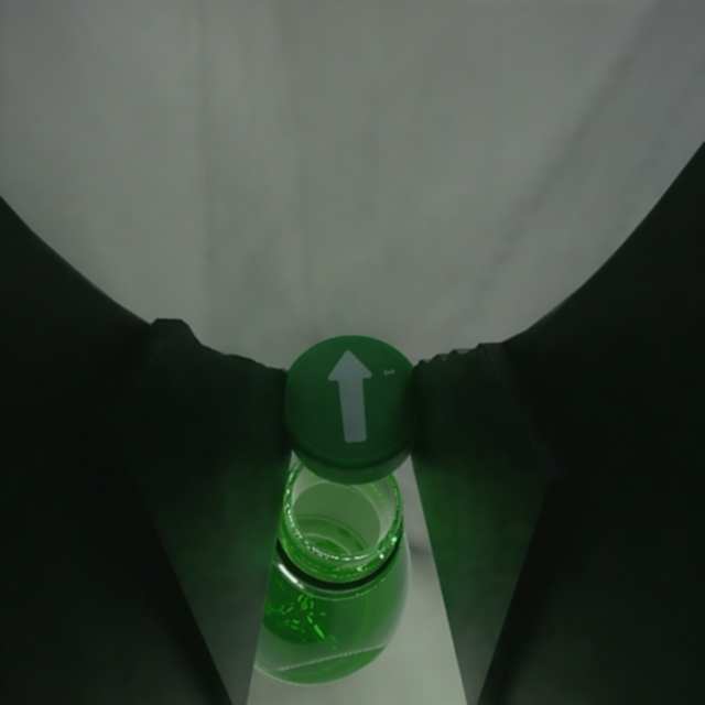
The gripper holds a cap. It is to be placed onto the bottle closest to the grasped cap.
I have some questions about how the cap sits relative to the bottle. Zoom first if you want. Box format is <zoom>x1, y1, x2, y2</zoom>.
<zoom>130, 250, 520, 640</zoom>
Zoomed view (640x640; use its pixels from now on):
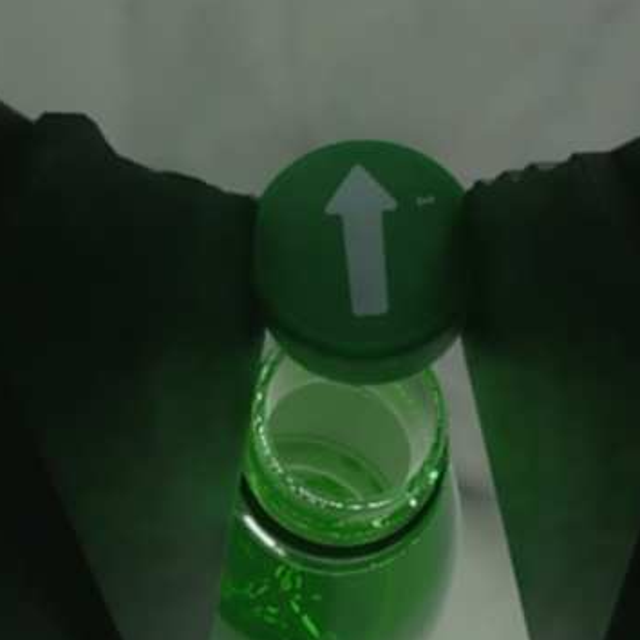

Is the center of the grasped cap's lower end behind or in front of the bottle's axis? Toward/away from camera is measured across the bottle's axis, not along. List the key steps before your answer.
Bottom at [365, 275], bottle at [351, 408]
Gap along the axis ≈ 3.6 mm
Pushed straight on, it lands at [361, 287]
Its miss has a component of 116.7 px away from the viewer
Scale that way ≈ 7.0 px/mm
Offset = 116.7 / 7.0 = 16.7 mm
Final answer: Behind

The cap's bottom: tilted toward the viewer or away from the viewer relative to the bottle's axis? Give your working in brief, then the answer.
Bottom at [365, 275]
10 mm back along its center line: [364, 246]
If it were straight, that would be at [376, 237]
The difference has a component of 11.4 px toward the viewer
At about 6.81 px/mm, that's 11.4 / 6.81 = 1.7 mm
Its back end leans asin(1.7 / 10) = 10° that way, so its bottom points away from the viewer
Final answer: Away

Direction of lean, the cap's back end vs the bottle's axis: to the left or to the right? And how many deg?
Left, 6 degrees

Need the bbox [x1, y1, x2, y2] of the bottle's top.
[253, 318, 447, 512]

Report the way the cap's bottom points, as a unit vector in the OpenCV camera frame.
[0.01, 0.49, 0.87]

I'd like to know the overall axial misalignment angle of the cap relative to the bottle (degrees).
12 degrees
